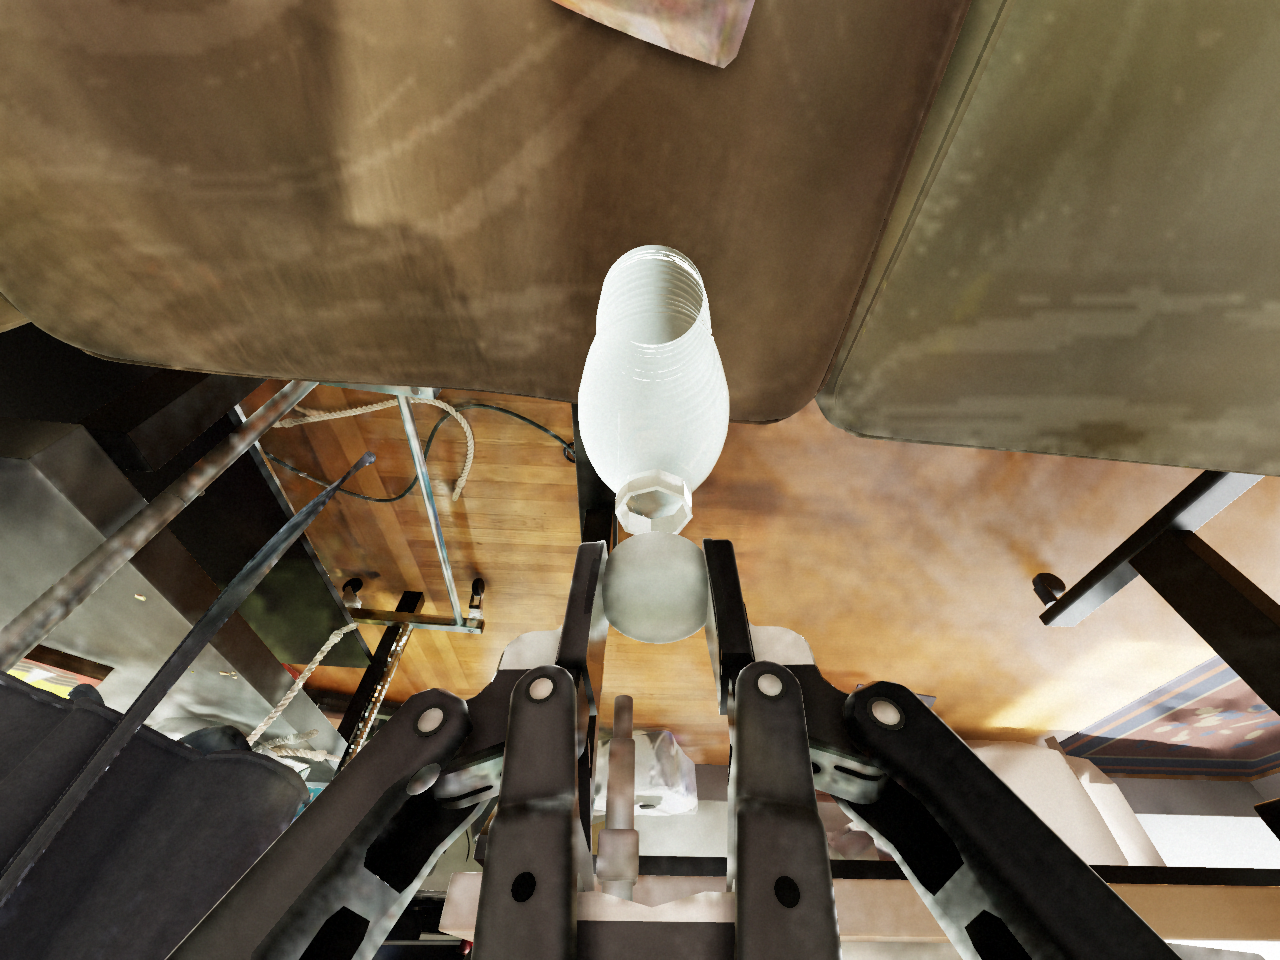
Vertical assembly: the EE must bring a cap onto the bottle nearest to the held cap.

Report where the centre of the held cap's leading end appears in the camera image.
(657, 574)

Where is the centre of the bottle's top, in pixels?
(653, 514)

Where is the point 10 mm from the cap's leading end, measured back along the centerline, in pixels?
(657, 600)

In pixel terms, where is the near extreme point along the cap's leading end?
(656, 530)

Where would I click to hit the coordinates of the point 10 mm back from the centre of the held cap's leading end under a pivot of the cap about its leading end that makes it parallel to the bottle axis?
(658, 606)

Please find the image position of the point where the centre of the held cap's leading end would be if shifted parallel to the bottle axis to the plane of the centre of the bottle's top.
(655, 511)

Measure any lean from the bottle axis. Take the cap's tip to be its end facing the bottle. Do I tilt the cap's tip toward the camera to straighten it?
Yes.

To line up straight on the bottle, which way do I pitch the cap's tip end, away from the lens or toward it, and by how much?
Toward the lens, 13°

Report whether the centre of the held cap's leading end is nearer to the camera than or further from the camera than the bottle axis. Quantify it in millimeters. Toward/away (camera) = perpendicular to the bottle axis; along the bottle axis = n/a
nearer, 1.7 mm

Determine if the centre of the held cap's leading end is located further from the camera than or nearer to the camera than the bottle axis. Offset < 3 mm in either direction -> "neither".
neither
